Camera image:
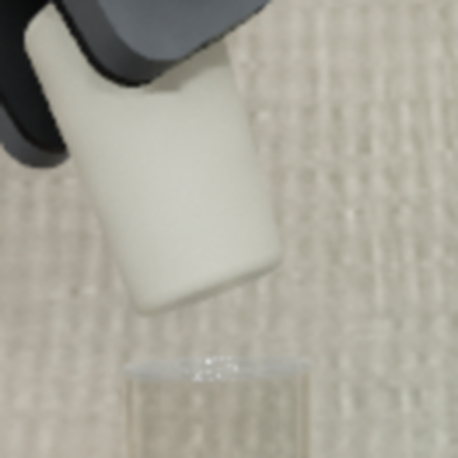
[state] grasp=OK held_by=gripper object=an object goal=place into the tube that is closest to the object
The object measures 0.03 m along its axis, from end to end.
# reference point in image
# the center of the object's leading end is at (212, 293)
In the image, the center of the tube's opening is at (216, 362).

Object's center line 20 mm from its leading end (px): (146, 100)
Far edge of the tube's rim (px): (216, 356)
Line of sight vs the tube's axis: 86°
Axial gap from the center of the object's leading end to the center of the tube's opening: 7.0 mm
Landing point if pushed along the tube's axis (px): (213, 362)
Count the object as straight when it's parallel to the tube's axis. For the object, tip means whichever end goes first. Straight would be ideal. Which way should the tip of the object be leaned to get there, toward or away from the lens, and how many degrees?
Away from the lens, 5°
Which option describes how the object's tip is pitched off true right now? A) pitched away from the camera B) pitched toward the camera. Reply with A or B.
B
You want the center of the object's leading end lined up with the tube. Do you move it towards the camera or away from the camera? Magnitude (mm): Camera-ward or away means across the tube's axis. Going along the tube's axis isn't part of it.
Hard to tell from this view: probably between 16.0 mm towards and 7.0 mm away. A closer look or another angle would help.
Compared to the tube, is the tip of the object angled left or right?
Right.
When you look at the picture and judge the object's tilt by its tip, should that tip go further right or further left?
The tip should go further left.
